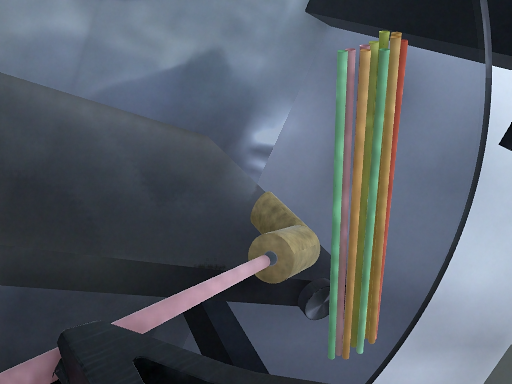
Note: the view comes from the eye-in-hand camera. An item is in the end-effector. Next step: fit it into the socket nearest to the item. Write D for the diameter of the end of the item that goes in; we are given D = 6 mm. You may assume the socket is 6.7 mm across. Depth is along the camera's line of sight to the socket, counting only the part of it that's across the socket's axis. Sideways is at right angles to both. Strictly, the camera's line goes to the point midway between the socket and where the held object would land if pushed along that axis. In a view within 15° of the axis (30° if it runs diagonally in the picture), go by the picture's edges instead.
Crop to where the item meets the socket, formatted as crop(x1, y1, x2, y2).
crop(190, 190, 290, 290)
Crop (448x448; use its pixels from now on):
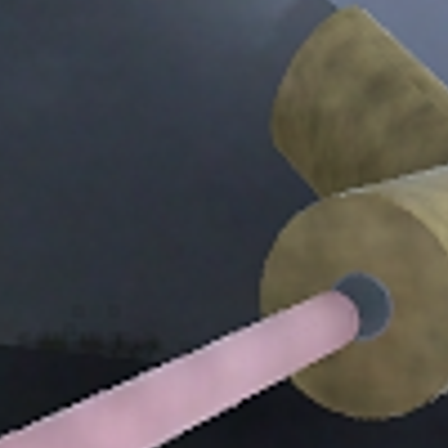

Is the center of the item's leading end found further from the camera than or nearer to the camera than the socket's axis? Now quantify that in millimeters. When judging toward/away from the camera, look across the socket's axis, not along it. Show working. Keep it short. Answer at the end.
Leading end at [333, 319], socket at [360, 306]
Gap along the axis ≈ 0.6 mm
Pushed straight in, it lands at [335, 318]
Its miss has a component of 27.1 px further from the camera
Scale that way ≈ 8.4 px/mm
Offset = 27.1 / 8.4 = 3.2 mm
=> 3.2 mm further

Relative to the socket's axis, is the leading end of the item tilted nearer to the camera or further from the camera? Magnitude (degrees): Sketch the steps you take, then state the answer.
If it were straight, the item would be seen about 27° from end-on
It's seen about 22° from end-on
Its back end leans 27 - 22 = 5° nearer to the camera, so its leading end points further from the camera
=> 5° further

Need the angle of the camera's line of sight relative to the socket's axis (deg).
26

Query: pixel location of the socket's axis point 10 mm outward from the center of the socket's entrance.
[319, 322]

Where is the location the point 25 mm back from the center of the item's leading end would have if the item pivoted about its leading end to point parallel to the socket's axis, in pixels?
[222, 363]

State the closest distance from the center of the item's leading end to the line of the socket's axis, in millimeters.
3.2
